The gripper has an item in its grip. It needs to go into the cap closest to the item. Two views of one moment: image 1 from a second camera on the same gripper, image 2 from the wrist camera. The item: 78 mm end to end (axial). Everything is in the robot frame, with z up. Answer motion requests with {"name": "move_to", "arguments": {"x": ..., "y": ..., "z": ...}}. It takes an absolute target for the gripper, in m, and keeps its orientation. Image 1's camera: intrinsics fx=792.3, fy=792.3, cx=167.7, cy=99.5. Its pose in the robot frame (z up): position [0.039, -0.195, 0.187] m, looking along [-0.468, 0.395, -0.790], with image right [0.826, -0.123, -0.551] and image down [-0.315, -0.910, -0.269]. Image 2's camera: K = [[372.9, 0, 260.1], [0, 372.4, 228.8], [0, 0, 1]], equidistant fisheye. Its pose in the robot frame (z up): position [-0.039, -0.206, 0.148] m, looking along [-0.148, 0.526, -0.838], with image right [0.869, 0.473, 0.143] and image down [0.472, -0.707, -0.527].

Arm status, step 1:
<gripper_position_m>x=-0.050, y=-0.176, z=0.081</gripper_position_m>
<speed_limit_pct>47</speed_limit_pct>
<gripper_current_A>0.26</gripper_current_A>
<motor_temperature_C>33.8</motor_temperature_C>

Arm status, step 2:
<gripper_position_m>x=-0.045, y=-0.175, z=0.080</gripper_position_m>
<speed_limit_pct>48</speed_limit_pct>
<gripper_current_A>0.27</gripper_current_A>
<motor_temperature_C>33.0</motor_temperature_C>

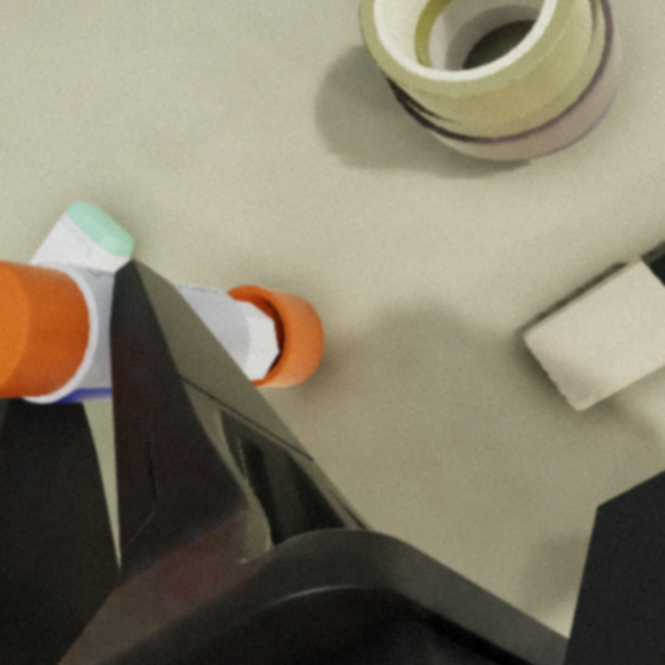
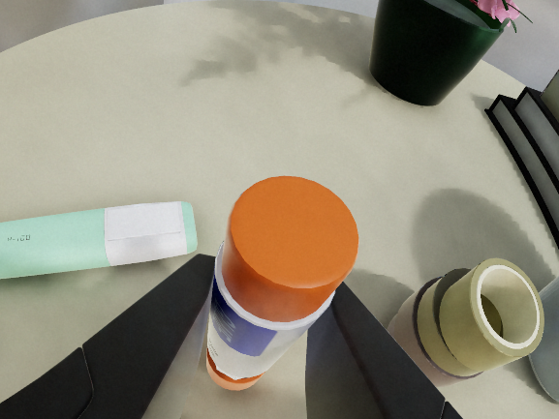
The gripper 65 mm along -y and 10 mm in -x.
{"name": "move_to", "arguments": {"x": -0.055, "y": -0.240, "z": 0.080}}
